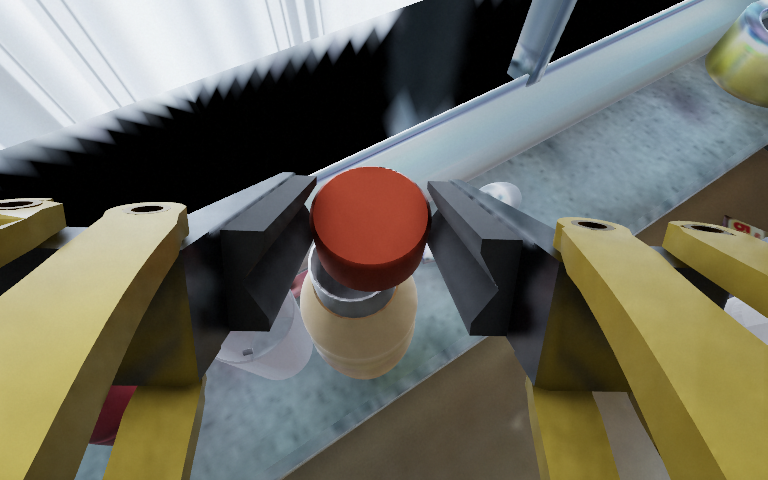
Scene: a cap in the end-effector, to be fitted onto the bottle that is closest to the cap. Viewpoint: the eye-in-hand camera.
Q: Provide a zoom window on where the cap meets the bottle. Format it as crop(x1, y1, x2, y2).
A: crop(240, 120, 490, 370)
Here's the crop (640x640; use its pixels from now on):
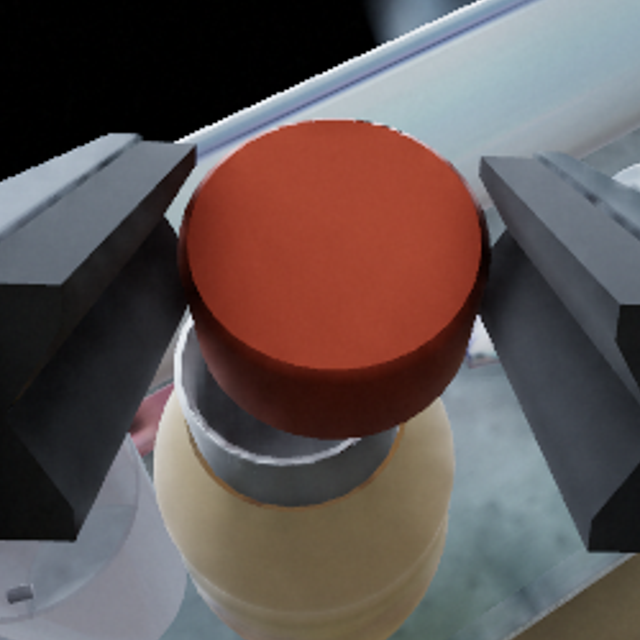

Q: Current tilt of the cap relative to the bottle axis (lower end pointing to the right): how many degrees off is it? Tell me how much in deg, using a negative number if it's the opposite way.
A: -1

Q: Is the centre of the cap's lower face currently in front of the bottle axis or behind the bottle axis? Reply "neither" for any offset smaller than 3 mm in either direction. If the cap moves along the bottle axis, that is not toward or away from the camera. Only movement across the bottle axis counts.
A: neither
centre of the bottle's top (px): [289, 359]
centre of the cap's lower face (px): [334, 308]
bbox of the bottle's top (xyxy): [172, 261, 405, 470]
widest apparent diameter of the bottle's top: 233 px
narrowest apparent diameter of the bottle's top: 208 px
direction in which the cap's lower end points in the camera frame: [-0.03, 0.46, 0.88]
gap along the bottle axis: 12.1 mm
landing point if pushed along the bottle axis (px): [336, 345]
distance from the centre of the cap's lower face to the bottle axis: 7.6 mm
